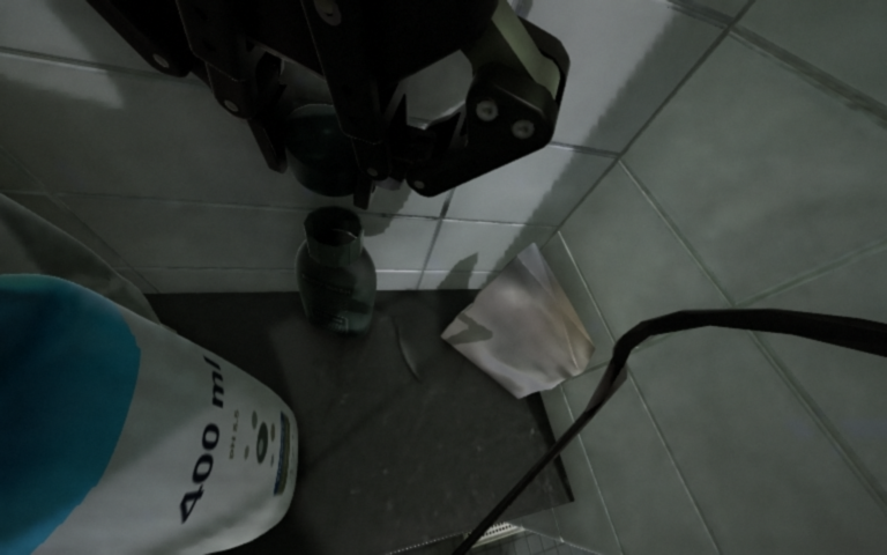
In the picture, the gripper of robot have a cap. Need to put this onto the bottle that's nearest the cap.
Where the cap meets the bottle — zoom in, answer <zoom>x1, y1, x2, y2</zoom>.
<zoom>240, 110, 460, 330</zoom>
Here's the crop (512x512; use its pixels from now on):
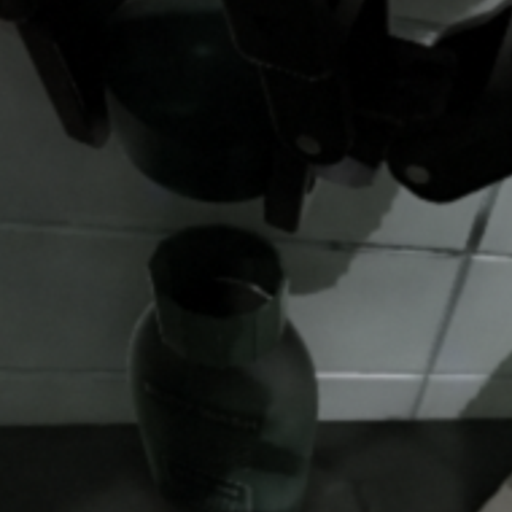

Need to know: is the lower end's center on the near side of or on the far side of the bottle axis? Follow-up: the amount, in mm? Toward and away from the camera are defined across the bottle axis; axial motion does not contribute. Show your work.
Lower end at [208, 134], bottle at [220, 270]
Gap along the axis ≈ 31.7 mm
Pushed straight on, it lands at [215, 238]
Its miss has a component of 31.7 px to the far side
Scale that way ≈ 2.91 px/mm
Offset = 31.7 / 2.91 = 10.9 mm
Answer: Far side, 10.9 mm

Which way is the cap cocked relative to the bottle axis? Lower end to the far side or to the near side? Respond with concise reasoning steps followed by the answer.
Lower end at [208, 134]
20 mm back along its center line: [206, 70]
If it were straight, that would be at [201, 48]
The difference has a component of 17.5 px to the near side
At about 3.07 px/mm, that's 17.5 / 3.07 = 5.7 mm
Its top leans asin(5.7 / 20) = 17° that way, so its lower end points to the far side
Answer: Far side
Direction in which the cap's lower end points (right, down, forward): [-0.34, 0.28, 0.90]
